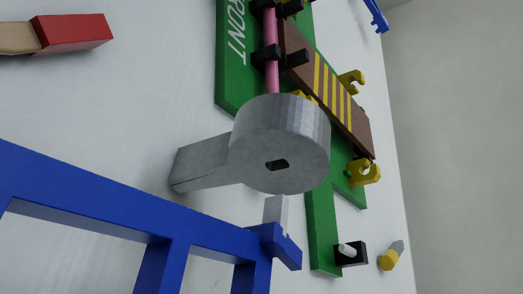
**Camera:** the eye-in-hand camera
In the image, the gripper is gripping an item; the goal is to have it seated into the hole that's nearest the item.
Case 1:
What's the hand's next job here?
Tilt the item's rear end 2° to the near side, pivoting on its leading end. Shift the item 2.0 mm left and 1.5 mm to the far side. Then push it straight in.
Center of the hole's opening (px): x=277, y=165
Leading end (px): x=277, y=199
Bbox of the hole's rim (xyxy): [265, 158, 289, 171]
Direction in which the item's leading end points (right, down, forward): [0.11, -0.76, 0.64]
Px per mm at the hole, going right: 2.2
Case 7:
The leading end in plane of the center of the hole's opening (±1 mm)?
No
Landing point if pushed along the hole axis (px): x=281, y=163
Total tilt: 3°
